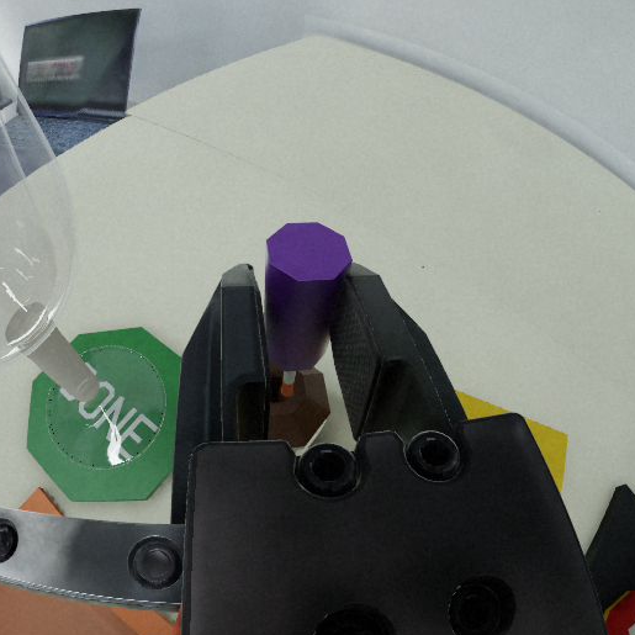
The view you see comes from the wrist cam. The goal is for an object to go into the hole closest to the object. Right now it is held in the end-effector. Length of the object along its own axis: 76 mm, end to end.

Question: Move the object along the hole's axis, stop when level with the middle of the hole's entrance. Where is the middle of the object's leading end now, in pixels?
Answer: (286,395)

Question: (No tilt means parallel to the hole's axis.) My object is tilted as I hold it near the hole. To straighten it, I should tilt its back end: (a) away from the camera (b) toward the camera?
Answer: b

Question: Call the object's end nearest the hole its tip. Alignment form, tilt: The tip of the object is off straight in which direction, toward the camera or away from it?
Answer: The tip is off straight by 3° toward the camera.

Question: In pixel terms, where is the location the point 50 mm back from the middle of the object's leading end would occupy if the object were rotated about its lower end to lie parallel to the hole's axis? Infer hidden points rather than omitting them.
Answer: (298,325)

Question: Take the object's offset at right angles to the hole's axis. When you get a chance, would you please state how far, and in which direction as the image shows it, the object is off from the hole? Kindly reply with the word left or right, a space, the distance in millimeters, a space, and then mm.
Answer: right 3.9 mm

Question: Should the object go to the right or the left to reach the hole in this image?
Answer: The left

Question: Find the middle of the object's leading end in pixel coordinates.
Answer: (286,392)

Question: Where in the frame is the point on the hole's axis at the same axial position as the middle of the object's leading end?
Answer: (277,385)

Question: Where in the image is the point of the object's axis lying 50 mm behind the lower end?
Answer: (298,317)

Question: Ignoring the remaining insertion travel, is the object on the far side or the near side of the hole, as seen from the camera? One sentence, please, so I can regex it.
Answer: It is on the near side.

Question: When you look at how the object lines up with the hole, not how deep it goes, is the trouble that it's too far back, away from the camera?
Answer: No

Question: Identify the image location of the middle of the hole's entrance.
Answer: (277,388)

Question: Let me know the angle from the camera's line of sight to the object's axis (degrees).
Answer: 24°

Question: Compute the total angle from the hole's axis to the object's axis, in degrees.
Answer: 3°
